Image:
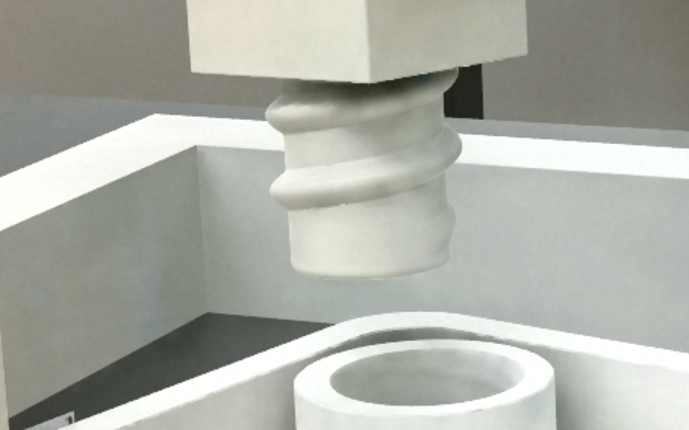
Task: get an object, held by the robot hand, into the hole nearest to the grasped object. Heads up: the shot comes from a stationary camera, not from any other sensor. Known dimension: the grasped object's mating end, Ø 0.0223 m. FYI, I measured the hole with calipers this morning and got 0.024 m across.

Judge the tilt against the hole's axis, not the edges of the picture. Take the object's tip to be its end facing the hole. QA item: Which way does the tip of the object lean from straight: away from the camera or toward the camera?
The tip leans 5° toward the camera.

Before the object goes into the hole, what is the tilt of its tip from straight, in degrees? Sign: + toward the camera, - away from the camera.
+5°

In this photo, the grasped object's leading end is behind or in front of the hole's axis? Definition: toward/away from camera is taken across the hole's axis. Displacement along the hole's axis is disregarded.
Behind

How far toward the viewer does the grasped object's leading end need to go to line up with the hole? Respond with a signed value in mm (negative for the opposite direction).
7

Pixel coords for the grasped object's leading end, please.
[371, 267]

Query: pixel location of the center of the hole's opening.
[426, 376]

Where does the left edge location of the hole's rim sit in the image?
[328, 381]

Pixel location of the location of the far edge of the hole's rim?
[424, 349]

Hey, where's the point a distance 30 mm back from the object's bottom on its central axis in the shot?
[358, 30]

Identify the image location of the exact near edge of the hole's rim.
[428, 405]

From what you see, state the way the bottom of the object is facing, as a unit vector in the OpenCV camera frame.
[0.04, 0.98, 0.21]

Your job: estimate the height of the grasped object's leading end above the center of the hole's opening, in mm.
13 mm

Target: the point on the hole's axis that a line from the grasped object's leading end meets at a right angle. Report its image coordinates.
[421, 279]

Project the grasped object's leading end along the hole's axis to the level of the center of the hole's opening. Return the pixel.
[376, 363]

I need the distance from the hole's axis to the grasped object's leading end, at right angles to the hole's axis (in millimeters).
9 mm
